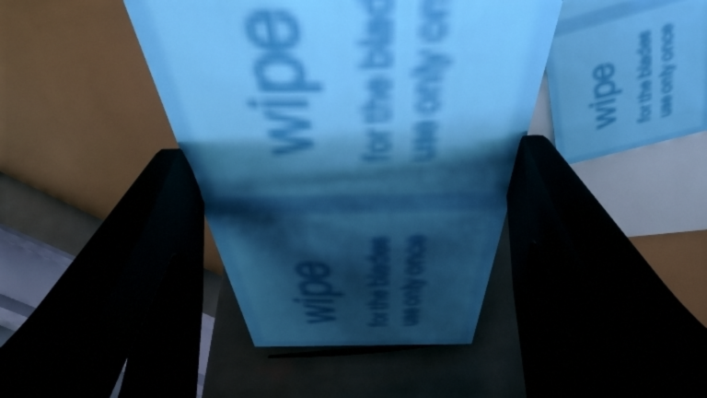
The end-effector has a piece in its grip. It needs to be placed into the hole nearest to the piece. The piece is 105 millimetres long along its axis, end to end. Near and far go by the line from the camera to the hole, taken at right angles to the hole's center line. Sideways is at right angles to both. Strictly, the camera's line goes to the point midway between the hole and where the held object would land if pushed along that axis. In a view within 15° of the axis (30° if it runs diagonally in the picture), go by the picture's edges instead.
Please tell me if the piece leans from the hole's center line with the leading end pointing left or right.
left
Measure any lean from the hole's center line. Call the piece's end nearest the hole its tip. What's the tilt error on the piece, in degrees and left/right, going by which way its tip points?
9° left
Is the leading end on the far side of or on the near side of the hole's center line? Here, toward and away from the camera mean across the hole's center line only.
near side
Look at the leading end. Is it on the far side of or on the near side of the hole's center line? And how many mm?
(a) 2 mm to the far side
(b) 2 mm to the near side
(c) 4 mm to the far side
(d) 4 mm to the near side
b
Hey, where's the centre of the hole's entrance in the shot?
(367, 350)
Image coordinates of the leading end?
(362, 344)
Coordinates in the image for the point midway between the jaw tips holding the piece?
(352, 164)
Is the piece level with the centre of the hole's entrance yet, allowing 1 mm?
no
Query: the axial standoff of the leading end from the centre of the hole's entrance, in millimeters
8
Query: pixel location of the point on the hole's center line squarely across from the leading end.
(361, 336)
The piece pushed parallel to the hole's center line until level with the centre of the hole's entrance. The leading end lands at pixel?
(368, 357)
